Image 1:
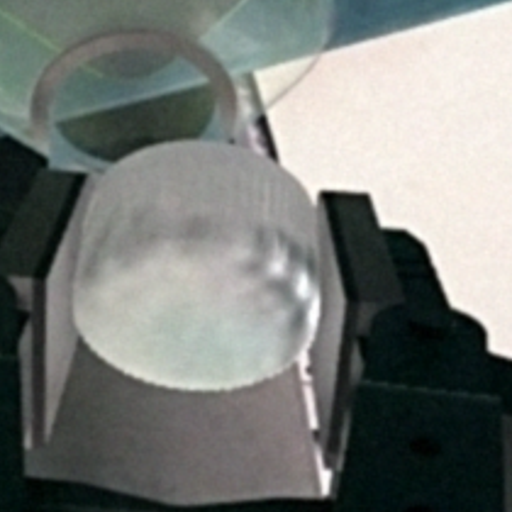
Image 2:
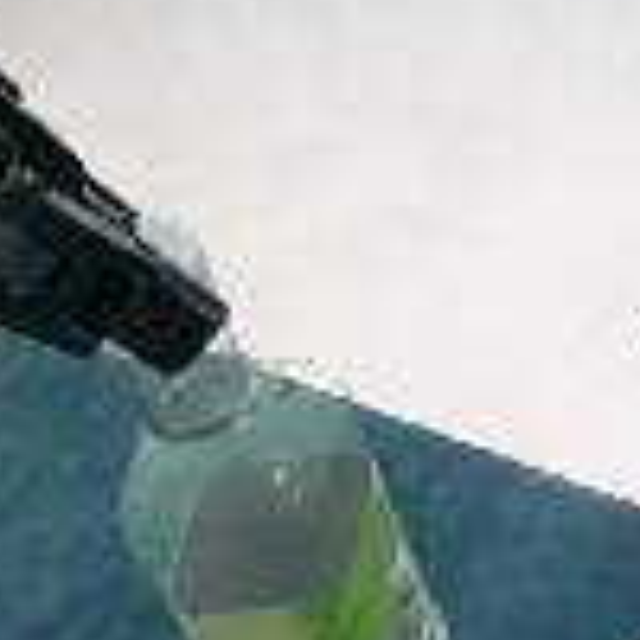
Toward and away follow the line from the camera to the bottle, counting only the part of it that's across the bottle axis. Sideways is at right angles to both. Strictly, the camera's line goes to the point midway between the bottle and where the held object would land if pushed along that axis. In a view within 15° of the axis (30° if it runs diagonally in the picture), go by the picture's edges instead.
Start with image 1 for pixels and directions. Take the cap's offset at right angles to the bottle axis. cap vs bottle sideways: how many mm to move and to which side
8.1 mm, left

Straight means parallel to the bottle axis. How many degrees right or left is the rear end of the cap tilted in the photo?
8.9° left.

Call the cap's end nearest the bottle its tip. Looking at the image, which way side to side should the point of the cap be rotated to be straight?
Left

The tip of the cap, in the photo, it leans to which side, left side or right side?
right
